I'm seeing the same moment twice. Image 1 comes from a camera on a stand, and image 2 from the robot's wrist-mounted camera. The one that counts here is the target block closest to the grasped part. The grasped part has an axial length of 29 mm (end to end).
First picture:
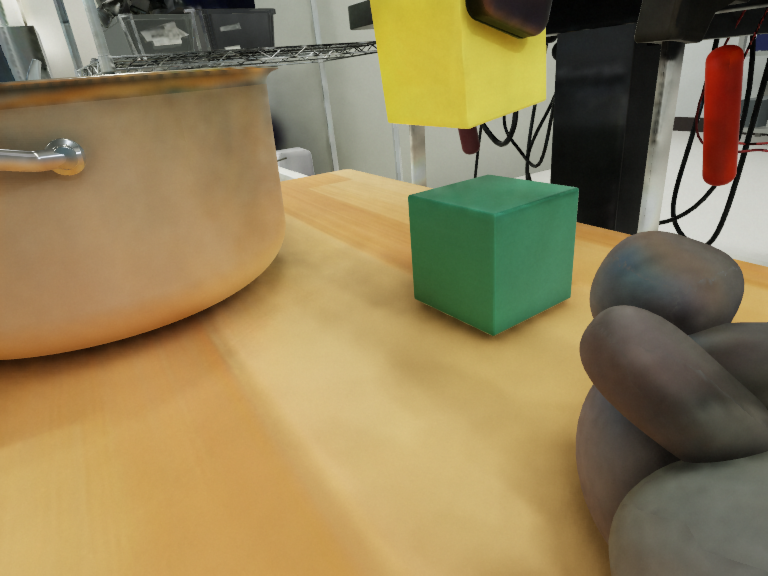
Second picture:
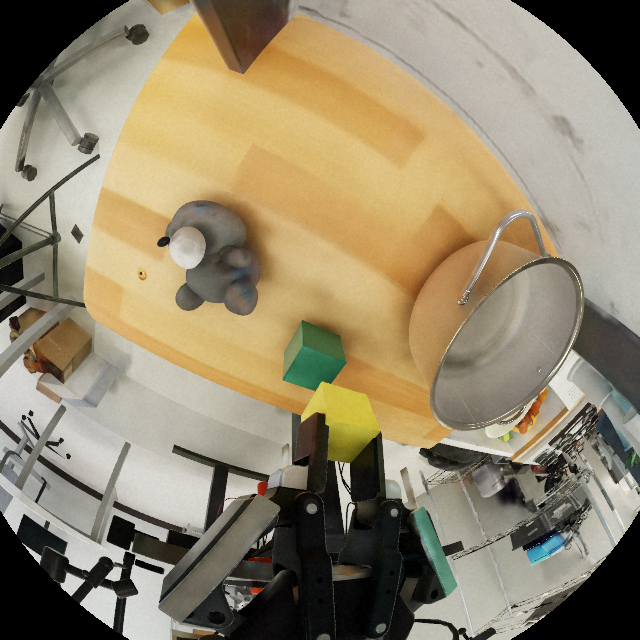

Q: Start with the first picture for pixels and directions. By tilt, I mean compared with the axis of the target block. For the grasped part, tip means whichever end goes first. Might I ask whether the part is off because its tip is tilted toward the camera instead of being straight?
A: No

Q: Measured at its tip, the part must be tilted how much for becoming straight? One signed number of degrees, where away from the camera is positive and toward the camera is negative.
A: -6°

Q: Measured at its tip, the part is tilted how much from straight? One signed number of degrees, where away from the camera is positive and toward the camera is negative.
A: +6°

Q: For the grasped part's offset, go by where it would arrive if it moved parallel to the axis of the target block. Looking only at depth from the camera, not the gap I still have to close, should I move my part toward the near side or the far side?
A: Toward the near side.

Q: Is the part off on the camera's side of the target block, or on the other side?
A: the other side

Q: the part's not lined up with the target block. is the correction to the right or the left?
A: to the right

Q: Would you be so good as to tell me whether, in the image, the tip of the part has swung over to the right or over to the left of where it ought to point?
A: It has swung 3° over to the right.

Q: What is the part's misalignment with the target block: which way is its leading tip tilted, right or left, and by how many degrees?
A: Right, 3 degrees
